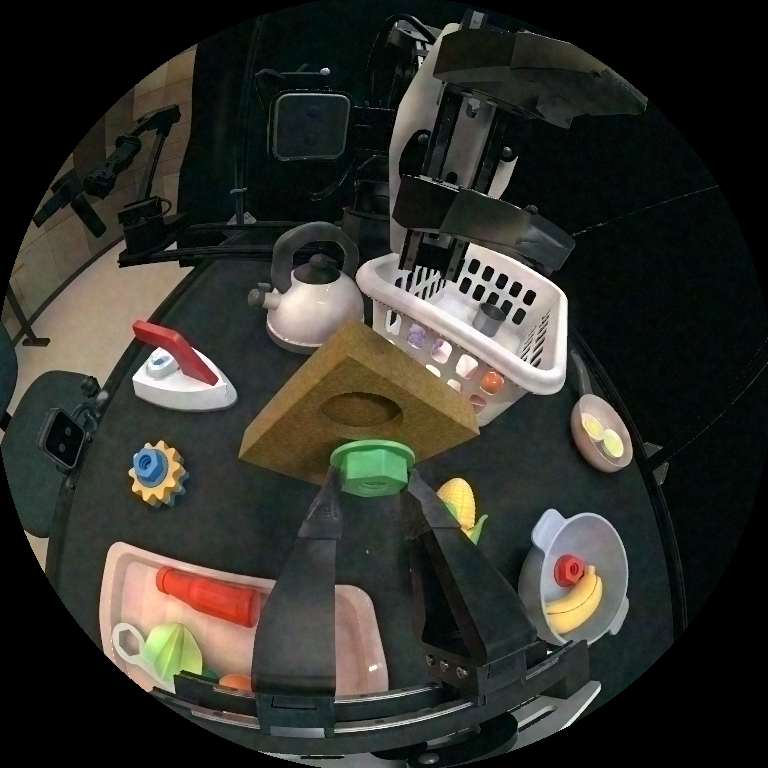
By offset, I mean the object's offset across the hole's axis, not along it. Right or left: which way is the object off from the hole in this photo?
It's off to the right.
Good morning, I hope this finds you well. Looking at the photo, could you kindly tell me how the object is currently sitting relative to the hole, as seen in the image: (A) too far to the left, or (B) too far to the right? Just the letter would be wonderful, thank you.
B
